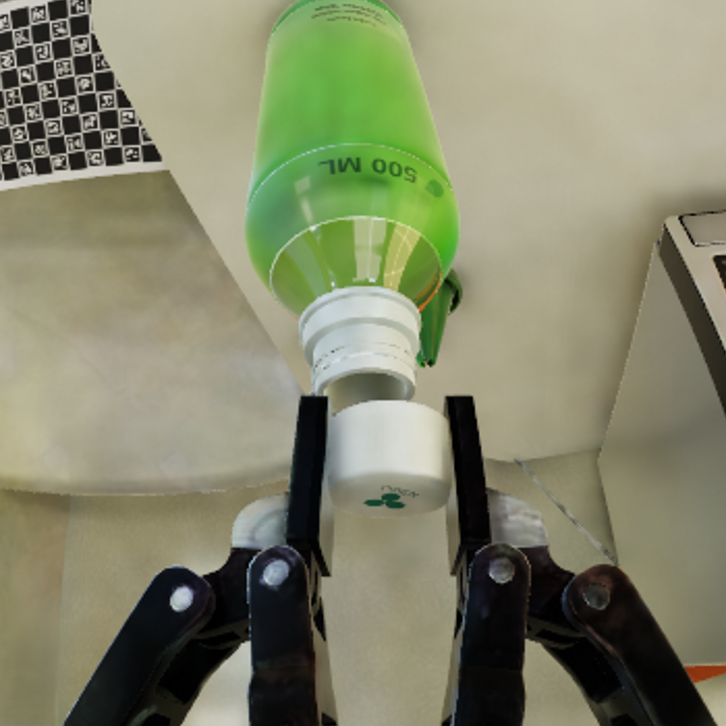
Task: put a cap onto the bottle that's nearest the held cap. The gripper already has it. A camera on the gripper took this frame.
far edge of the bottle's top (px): (368, 418)
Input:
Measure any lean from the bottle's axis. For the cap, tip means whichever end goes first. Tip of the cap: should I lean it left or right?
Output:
Left.
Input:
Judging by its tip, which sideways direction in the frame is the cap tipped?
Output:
Right
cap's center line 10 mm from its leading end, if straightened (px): (392, 469)
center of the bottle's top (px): (365, 395)
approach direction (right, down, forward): [-0.07, -0.90, 0.43]
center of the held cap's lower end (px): (389, 430)
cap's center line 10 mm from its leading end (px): (389, 468)
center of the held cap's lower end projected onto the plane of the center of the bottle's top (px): (385, 394)
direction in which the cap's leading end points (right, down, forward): [0.02, -0.88, 0.47]
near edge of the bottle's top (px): (362, 367)
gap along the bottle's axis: 10.1 mm
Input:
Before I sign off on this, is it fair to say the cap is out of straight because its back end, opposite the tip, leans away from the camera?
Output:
No
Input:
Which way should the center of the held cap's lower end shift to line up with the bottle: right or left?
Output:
left
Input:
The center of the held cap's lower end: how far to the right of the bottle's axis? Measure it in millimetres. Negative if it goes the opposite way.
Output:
5.0
